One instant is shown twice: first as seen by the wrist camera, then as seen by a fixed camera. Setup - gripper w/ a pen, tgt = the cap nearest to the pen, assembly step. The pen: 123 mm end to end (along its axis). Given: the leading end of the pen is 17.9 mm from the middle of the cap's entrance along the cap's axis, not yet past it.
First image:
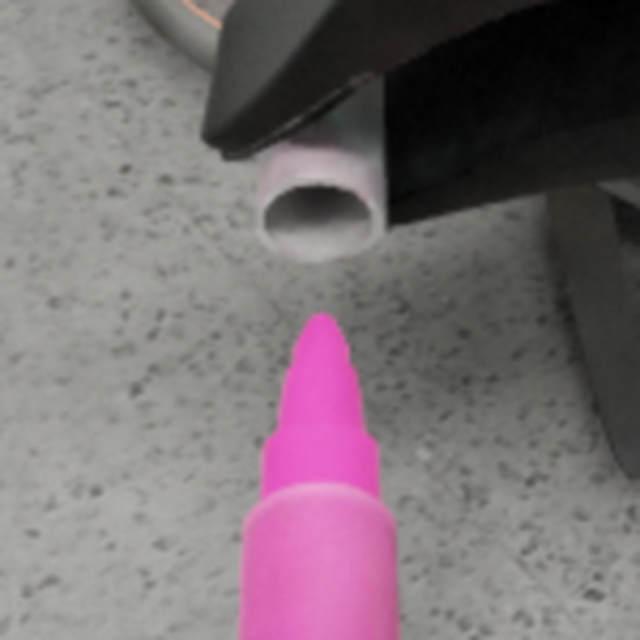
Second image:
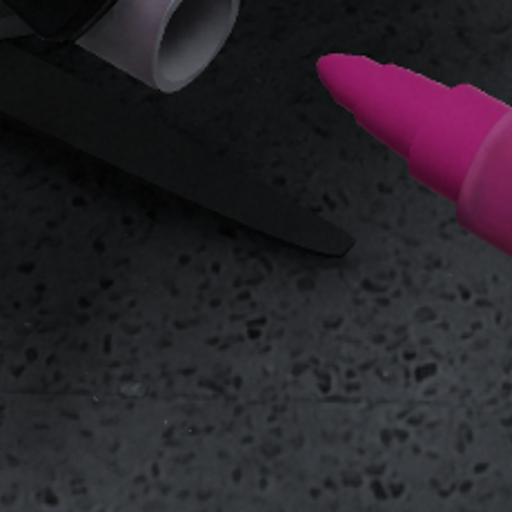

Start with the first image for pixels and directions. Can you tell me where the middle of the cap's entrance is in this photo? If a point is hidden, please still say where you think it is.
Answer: [318, 221]
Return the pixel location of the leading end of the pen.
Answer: [321, 316]
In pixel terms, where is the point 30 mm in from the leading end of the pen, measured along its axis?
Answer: [320, 567]
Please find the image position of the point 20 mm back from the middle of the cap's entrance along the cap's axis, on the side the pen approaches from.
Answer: [317, 361]
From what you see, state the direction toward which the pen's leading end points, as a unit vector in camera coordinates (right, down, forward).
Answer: [-0.03, -0.84, 0.54]
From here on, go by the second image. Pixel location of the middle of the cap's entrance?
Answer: [195, 30]
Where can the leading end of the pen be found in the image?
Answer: [319, 62]
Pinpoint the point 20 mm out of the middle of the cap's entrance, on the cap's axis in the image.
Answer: [331, 107]
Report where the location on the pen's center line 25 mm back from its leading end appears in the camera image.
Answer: [500, 165]
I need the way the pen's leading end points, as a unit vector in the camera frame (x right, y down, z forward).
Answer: [-0.70, -0.52, 0.50]
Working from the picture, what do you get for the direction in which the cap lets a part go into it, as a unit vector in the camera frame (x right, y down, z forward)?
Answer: [-0.70, -0.51, 0.51]
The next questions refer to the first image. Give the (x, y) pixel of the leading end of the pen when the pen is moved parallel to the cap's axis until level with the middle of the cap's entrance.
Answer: [322, 190]
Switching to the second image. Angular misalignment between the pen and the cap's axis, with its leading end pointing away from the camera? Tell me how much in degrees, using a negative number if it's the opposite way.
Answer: -1
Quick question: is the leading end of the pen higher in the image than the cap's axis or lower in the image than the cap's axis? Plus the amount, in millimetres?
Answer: Higher, 3.7 mm
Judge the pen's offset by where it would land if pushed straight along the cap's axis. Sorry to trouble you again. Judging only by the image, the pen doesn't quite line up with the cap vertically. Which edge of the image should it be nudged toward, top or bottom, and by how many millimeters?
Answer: Bottom, 3.7 mm
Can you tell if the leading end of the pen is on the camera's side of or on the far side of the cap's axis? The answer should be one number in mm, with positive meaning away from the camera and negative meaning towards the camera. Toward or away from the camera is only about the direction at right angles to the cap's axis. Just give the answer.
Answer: -3.7
